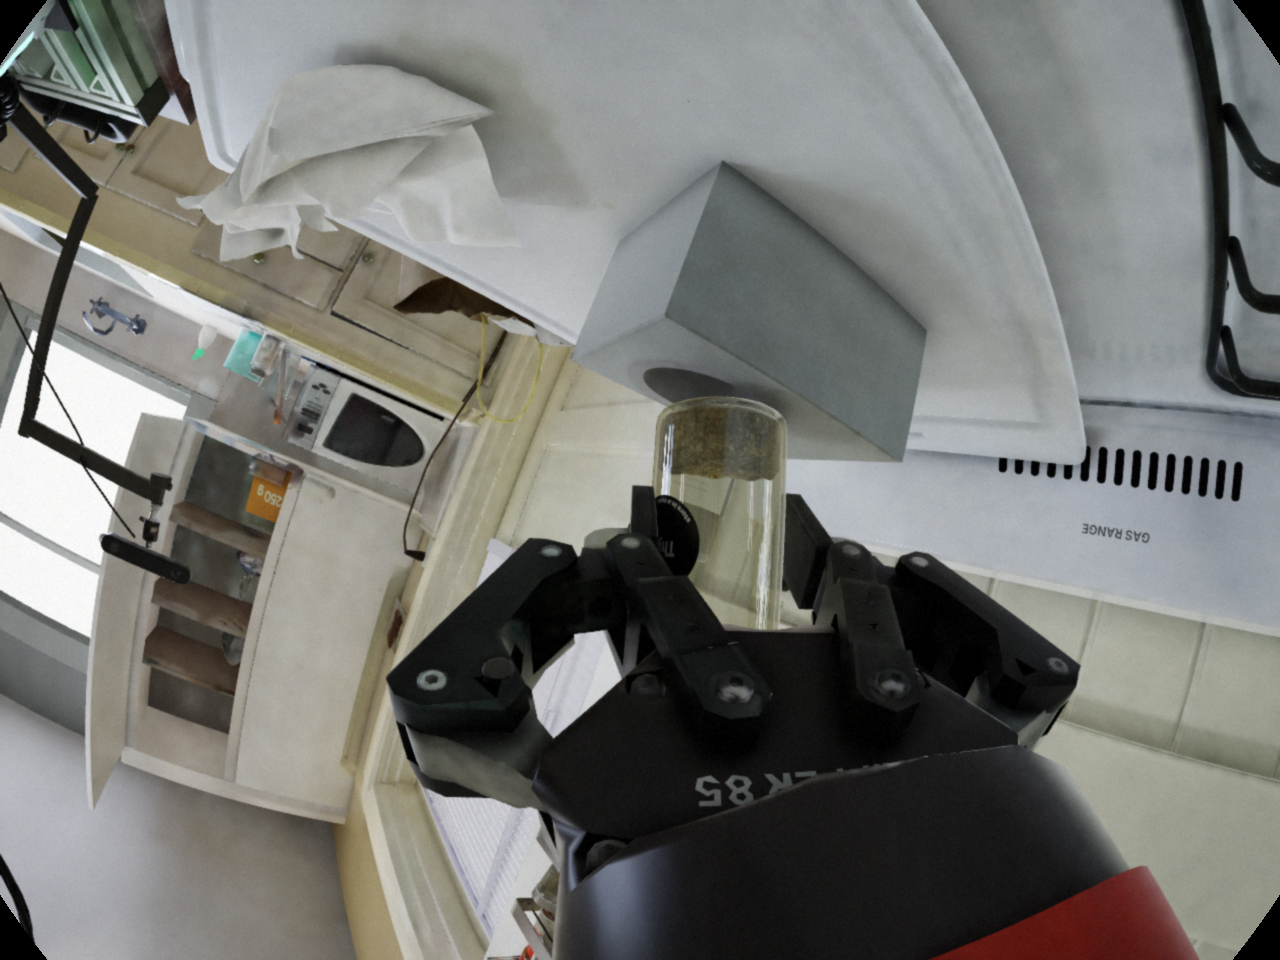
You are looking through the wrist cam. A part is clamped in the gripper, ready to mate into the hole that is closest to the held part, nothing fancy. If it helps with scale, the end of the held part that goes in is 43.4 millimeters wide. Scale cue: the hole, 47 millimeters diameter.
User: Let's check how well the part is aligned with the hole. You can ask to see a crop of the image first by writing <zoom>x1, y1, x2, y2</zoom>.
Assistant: <zoom>430, 240, 870, 680</zoom>
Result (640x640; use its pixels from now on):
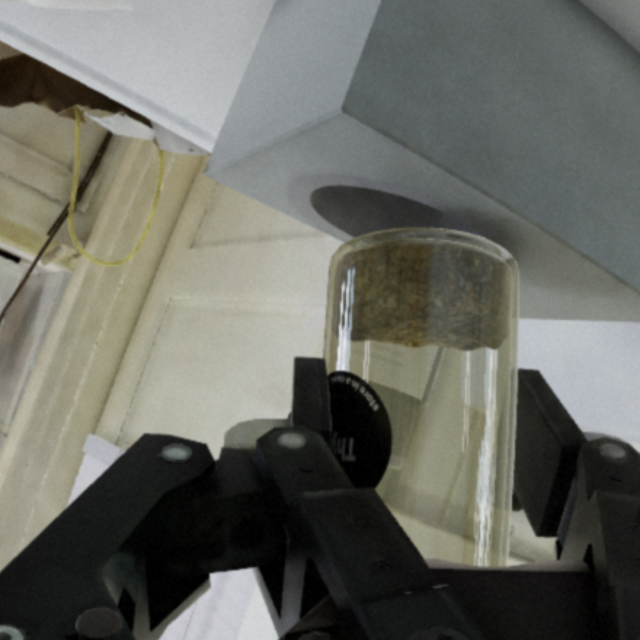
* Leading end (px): (424, 252)
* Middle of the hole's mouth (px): (400, 229)
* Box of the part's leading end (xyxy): [337, 223, 512, 275]
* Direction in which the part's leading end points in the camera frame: [0.07, -0.98, 0.16]
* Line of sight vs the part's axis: 73°
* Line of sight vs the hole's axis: 73°
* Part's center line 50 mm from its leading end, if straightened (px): (355, 462)
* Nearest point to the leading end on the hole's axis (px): (392, 253)
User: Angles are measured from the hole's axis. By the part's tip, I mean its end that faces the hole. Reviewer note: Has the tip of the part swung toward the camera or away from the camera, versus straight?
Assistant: The tip has swung 2° away from the camera.
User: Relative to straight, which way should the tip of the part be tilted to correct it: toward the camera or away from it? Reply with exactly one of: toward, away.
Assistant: toward
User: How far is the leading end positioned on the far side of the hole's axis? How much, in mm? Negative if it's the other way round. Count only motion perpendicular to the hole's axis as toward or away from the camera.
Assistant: -10.0
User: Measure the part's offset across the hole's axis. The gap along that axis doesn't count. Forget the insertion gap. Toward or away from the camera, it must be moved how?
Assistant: Away from the camera
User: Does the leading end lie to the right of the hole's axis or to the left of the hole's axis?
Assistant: Right
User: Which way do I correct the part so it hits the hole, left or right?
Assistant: left
